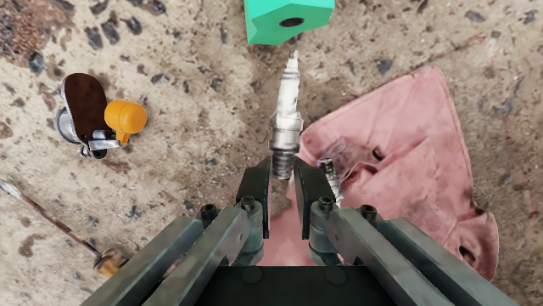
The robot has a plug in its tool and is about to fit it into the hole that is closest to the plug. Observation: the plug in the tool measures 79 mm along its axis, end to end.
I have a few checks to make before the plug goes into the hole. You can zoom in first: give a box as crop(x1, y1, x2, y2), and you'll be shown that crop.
crop(180, 0, 370, 190)
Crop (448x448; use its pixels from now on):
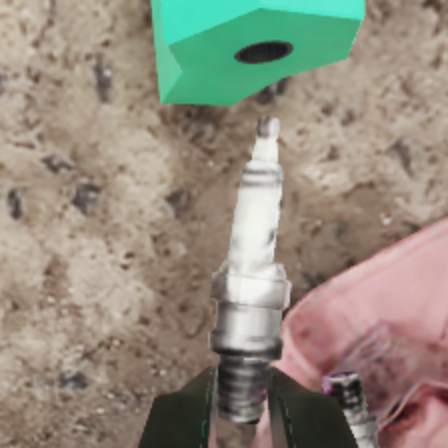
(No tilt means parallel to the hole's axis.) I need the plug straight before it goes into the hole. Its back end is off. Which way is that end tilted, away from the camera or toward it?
Toward the camera.
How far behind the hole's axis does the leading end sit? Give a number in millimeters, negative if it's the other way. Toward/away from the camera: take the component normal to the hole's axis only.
-9.2
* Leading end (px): [268, 120]
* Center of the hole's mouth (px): [263, 52]
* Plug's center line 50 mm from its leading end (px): [243, 318]
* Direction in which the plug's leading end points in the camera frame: [0.12, -0.98, -0.18]
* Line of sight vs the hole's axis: 72°
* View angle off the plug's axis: 73°
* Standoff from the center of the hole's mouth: 17.9 mm
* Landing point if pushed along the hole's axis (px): [265, 38]
